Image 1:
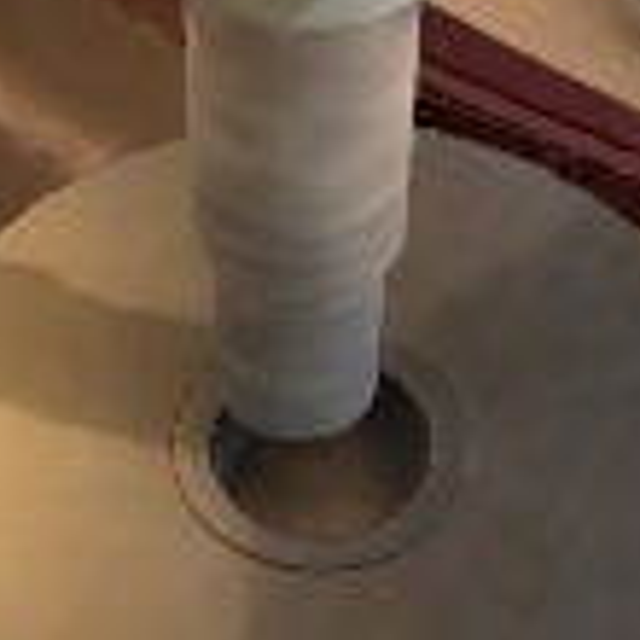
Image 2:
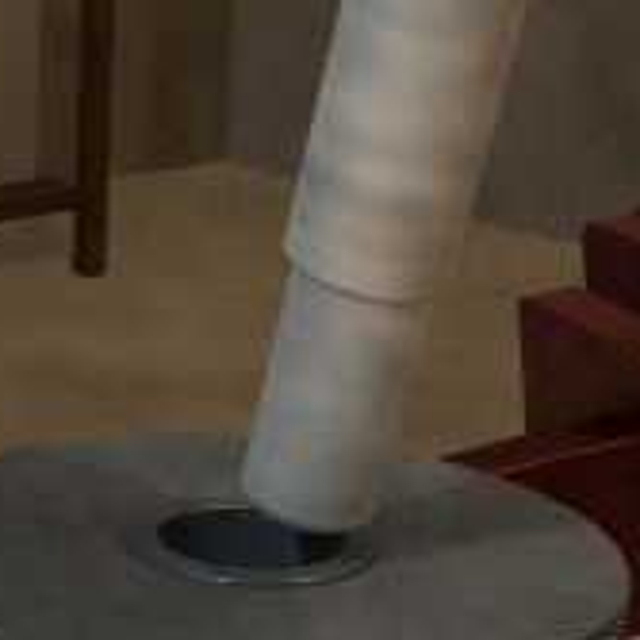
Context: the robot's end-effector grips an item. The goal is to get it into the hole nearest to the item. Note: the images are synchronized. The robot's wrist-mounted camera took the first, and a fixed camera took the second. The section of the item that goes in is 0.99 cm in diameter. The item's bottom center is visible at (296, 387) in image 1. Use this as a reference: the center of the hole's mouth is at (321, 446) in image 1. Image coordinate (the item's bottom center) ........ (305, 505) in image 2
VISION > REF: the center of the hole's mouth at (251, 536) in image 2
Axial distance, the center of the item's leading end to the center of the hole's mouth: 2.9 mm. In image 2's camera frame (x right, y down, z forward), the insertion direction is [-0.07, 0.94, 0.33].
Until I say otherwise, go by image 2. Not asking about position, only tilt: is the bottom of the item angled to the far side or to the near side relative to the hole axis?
far side
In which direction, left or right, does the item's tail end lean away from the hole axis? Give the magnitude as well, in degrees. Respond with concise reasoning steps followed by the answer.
Bottom at (305, 505)
30 mm back along its center line: (405, 112)
If it were straight, that would be at (331, 87)
The difference has a component of 74.7 px right
At about 14.73 px/mm, that's 74.7 / 14.73 = 5.1 mm
Its tail end leans asin(5.1 / 30) = 10° that way, so its bottom points left
Answer: right, 10 degrees
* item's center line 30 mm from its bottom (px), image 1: (300, 114)
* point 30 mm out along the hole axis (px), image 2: (274, 124)
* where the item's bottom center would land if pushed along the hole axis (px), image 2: (303, 543)
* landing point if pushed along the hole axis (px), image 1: (296, 400)
